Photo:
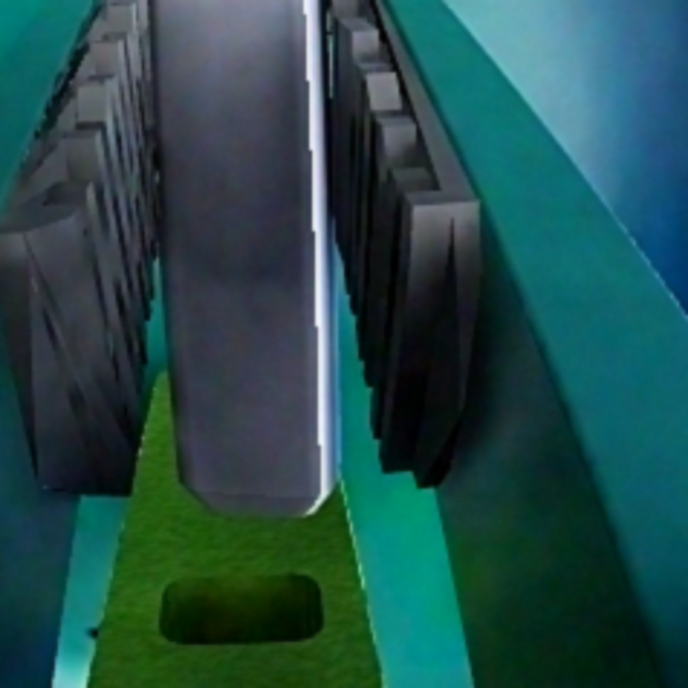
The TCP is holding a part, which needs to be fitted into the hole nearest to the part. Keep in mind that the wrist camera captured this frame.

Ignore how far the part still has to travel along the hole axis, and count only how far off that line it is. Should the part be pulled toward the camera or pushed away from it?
pulled
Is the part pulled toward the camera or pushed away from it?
pushed
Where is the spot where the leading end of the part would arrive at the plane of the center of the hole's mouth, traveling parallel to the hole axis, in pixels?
(266, 596)
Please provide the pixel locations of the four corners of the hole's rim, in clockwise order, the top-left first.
(164, 576), (317, 571), (327, 639), (155, 644)
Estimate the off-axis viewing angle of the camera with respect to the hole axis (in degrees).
46.6
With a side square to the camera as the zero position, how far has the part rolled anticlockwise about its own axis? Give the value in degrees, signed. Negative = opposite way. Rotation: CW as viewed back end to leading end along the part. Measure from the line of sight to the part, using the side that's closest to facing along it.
-11.7
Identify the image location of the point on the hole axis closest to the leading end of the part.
(233, 508)
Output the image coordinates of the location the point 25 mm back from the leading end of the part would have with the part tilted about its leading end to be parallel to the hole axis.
(252, 304)
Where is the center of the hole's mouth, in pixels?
(241, 608)
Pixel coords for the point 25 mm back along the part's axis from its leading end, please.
(251, 303)
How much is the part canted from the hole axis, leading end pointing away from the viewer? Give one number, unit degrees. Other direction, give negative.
-1.0
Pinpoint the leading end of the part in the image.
(261, 496)
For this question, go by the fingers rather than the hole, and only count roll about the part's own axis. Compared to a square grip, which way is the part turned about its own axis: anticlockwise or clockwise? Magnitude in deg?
10.4 degrees clockwise
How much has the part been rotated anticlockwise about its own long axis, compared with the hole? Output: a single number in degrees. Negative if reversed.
-11.2
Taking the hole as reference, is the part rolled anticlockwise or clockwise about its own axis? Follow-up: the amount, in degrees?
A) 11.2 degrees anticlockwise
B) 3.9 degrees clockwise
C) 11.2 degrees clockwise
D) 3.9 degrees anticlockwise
C
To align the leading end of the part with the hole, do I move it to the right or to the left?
left
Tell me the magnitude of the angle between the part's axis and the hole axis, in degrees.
1.0
